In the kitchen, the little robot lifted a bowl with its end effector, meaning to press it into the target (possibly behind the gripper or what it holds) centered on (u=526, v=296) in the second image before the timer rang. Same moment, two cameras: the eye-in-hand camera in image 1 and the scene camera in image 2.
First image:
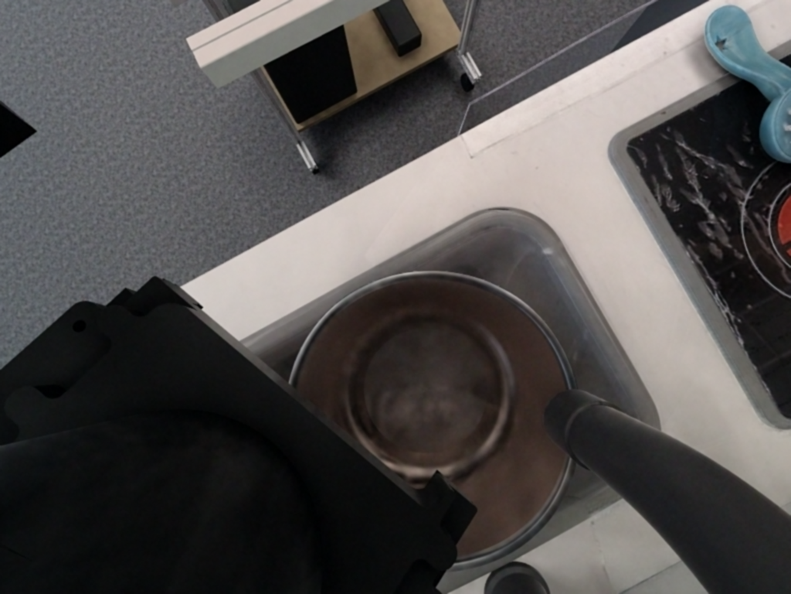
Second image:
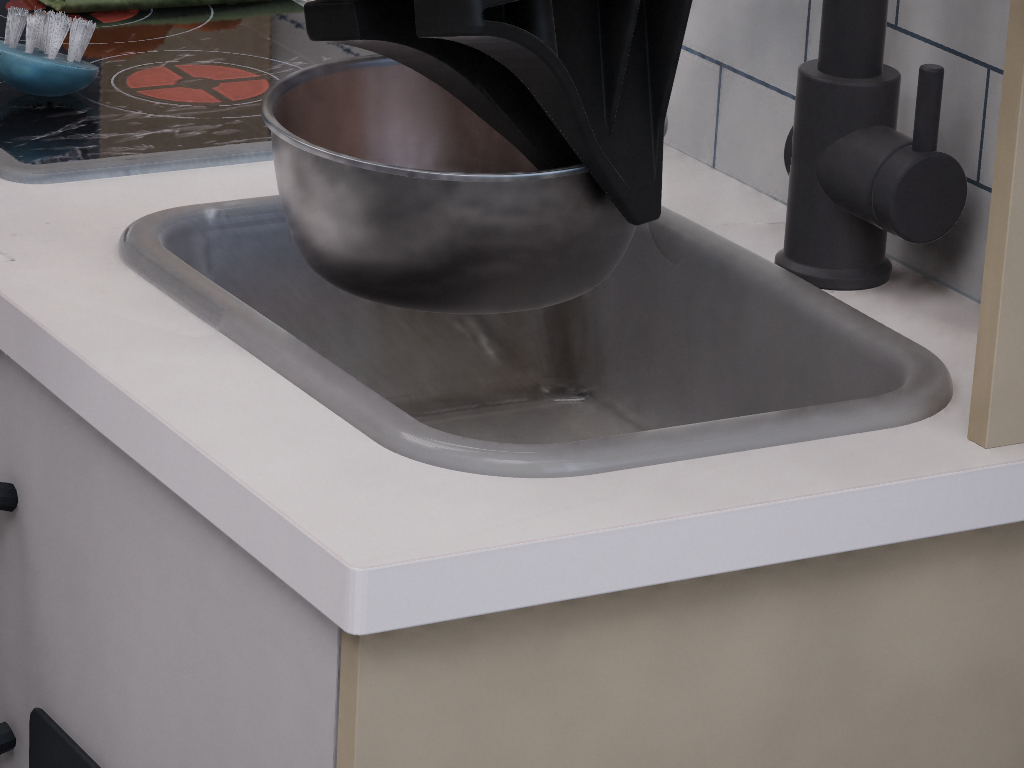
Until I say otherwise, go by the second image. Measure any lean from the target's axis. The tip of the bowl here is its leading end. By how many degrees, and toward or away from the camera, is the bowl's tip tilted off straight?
2 degrees, away from the camera.

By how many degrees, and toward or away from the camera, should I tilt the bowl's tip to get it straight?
2 degrees, toward the camera.

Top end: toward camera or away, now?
toward

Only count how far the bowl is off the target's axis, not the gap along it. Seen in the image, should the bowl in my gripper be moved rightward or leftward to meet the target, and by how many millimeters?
Rightward, 21 mm

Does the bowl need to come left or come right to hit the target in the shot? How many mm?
Right, 21 mm
